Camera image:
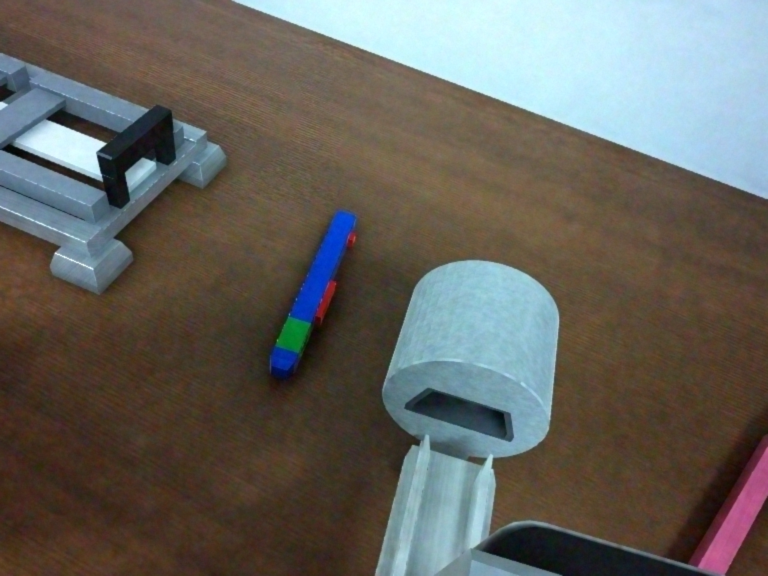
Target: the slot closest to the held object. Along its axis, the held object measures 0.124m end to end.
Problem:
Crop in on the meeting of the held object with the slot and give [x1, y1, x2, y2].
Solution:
[300, 276, 600, 576]
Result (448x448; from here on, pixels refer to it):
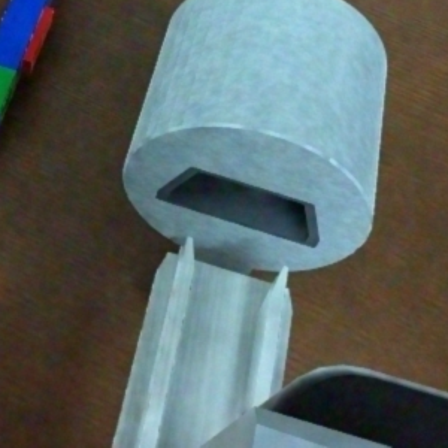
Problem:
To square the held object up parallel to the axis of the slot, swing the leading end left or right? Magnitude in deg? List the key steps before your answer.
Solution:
Leading end at (231, 263)
30 mm back along its center line: (205, 401)
If it were straight, that would be at (203, 400)
The difference has a component of 1.7 px right
At about 5.27 px/mm, that's 1.7 / 5.27 = 0.3 mm
Its rear end leans asin(0.3 / 30) = 1° that way, so its leading end points left
Answer: right, 1°
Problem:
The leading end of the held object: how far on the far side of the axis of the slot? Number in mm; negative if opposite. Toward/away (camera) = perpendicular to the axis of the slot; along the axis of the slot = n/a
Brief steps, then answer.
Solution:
Leading end at (231, 263), slot at (243, 204)
Gap along the axis ≈ 12.5 mm
Pushed straight in, it lands at (241, 214)
Its miss has a component of 9.4 px away from the camera
Scale that way ≈ 2.44 px/mm
Offset = 9.4 / 2.44 = 3.9 mm
Answer: 3.9
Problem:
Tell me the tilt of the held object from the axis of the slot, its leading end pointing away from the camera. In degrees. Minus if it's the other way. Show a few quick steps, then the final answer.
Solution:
Leading end at (231, 263)
30 mm back along its center line: (205, 401)
If it were straight, that would be at (203, 400)
The difference has a component of 0.8 px away from the camera
At about 2.01 px/mm, that's 0.8 / 2.01 = 0.4 mm
Its rear end leans asin(0.4 / 30) = 1° that way, so its leading end points toward the camera
Answer: -1
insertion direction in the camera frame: [0.26, -0.70, 0.66]
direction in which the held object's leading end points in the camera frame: [0.25, -0.71, 0.66]
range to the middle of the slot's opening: 20.7 cm
